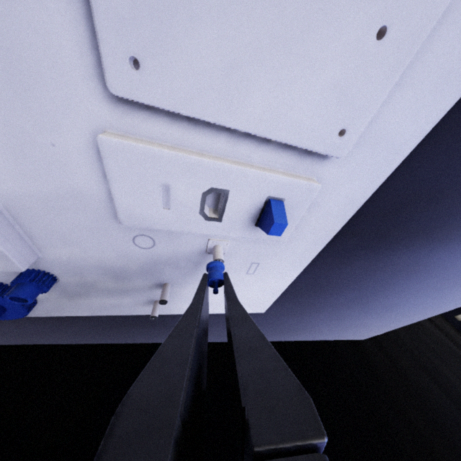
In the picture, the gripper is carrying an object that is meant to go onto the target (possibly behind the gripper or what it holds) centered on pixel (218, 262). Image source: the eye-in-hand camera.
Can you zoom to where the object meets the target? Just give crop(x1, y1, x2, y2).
crop(170, 230, 270, 330)
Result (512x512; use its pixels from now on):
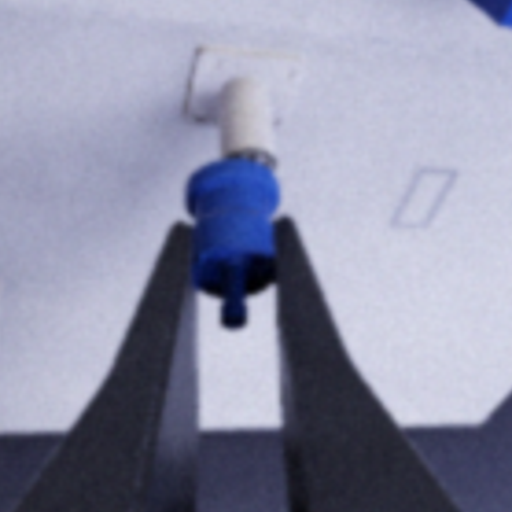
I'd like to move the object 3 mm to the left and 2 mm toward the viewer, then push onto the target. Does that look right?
No. That move goes the wrong way. Shift the object 3 mm to the right and 2 mm toward the viewer. Then push it straight on.
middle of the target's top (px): (248, 168)
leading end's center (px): (232, 186)
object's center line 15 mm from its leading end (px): (233, 277)
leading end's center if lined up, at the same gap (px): (249, 177)
